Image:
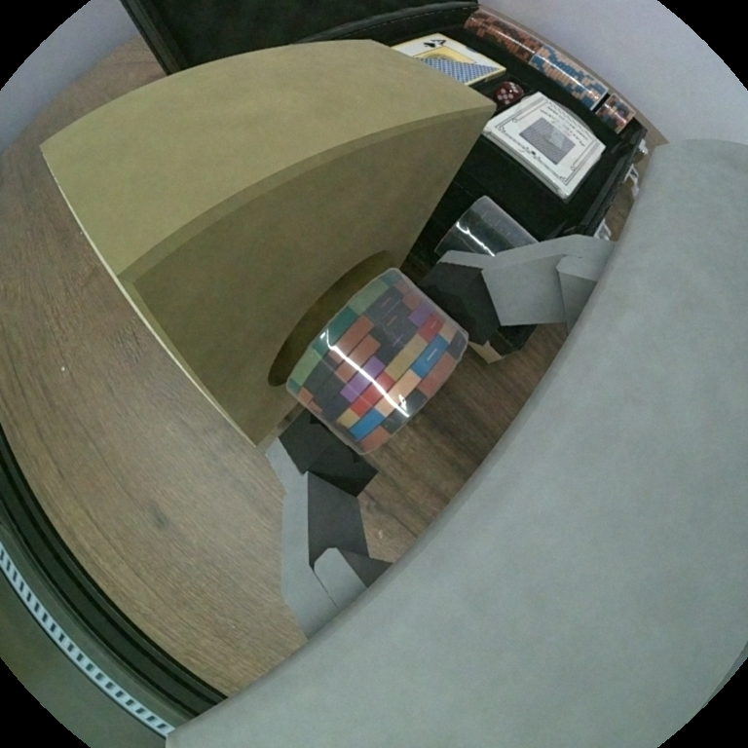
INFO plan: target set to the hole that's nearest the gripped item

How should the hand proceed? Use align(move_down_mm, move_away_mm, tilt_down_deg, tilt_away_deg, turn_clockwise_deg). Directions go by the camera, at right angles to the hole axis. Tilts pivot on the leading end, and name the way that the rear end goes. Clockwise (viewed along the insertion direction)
align(-0.1, -4.8, 0, -2, 0)
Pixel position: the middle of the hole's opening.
[332, 320]
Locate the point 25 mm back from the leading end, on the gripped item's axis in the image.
[413, 394]
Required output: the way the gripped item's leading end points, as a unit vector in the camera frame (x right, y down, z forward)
[-0.74, -0.67, -0.03]
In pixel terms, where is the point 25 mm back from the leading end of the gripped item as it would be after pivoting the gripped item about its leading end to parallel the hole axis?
[413, 394]
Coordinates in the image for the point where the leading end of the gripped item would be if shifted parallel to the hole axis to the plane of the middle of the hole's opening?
[335, 323]
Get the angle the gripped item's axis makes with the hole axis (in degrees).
2°
